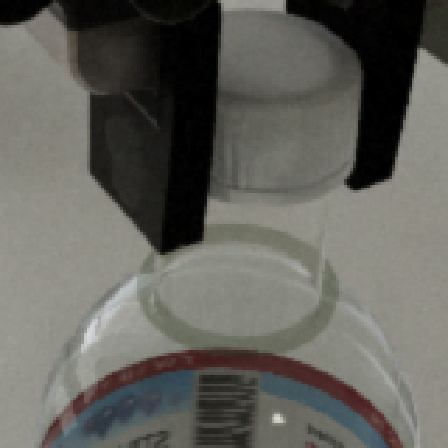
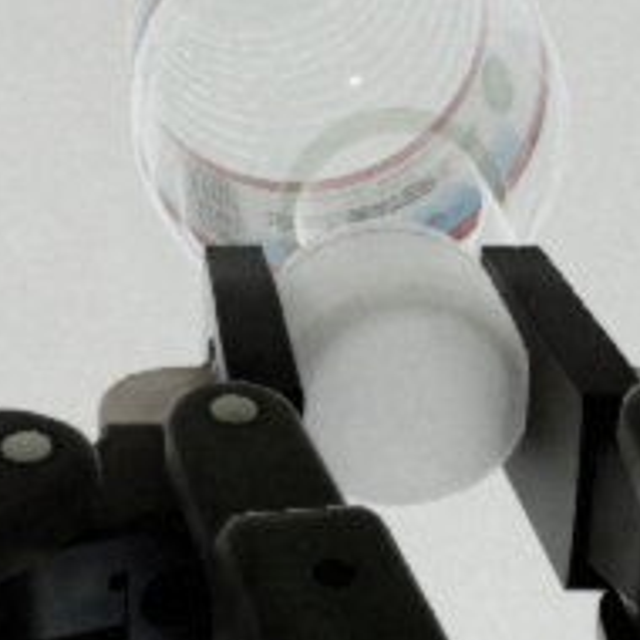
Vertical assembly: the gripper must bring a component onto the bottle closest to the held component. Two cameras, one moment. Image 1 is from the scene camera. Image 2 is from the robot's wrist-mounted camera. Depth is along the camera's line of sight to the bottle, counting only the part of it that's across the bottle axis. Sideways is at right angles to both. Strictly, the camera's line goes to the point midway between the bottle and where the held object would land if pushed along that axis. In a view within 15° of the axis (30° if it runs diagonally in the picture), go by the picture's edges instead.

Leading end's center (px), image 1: (255, 146)
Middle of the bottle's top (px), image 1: (238, 281)
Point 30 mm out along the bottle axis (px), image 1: (245, 101)
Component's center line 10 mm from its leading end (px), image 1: (259, 85)
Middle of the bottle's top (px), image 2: (393, 220)
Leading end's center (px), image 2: (376, 333)
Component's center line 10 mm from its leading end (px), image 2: (393, 377)
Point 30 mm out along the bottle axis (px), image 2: (450, 347)
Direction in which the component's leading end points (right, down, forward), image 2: [0.00, -0.29, 0.96]
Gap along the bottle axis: 19 mm
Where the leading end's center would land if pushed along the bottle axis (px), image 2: (349, 256)
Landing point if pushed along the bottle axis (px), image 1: (250, 252)
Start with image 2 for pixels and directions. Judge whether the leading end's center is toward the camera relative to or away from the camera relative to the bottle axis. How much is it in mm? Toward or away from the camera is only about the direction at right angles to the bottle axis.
Away, 3 mm
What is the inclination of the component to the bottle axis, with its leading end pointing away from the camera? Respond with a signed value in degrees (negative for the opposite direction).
+3
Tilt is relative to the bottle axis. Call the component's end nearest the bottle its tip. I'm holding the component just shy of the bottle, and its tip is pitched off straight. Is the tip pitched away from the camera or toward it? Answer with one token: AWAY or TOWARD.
AWAY
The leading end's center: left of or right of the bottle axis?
Left
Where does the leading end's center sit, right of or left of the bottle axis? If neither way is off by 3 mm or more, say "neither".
Left
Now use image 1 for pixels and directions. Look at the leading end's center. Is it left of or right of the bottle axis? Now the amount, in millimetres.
Right, 2 mm
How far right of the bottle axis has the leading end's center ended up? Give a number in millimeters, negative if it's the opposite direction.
+2
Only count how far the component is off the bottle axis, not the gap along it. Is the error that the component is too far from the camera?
Yes
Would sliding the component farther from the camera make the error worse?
Yes
